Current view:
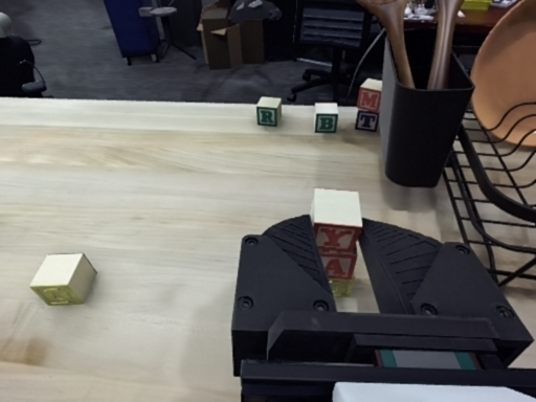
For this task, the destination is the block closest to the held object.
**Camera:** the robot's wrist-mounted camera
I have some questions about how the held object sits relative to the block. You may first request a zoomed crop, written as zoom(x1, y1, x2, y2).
zoom(270, 170, 390, 290)
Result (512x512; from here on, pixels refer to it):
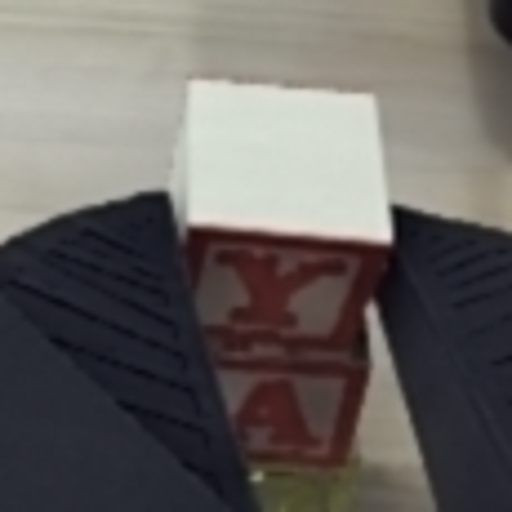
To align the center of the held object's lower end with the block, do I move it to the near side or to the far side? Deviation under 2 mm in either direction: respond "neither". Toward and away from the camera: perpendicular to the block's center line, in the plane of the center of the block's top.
neither
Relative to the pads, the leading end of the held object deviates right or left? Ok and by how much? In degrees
0.1° right
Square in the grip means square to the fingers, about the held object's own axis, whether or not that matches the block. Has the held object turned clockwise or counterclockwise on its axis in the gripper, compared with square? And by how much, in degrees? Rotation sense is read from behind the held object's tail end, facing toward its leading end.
4.4° clockwise
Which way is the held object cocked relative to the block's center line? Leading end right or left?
Left
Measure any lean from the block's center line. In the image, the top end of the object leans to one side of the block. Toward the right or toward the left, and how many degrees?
Toward the right, 4.6°
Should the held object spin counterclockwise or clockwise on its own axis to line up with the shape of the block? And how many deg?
0.9° clockwise
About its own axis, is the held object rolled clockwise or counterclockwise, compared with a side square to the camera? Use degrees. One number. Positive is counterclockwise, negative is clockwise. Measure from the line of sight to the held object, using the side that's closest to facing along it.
14.6
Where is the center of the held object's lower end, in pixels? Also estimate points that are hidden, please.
[252, 268]
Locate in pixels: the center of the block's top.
[275, 288]
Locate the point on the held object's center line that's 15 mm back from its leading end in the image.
[268, 213]
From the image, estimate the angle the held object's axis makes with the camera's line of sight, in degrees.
37.2
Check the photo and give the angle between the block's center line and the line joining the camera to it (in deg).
40.9
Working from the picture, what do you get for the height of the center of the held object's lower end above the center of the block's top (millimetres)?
3.1
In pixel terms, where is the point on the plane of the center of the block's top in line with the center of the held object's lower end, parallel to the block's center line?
[250, 280]
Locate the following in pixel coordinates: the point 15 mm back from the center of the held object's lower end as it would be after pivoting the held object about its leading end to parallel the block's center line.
[262, 205]
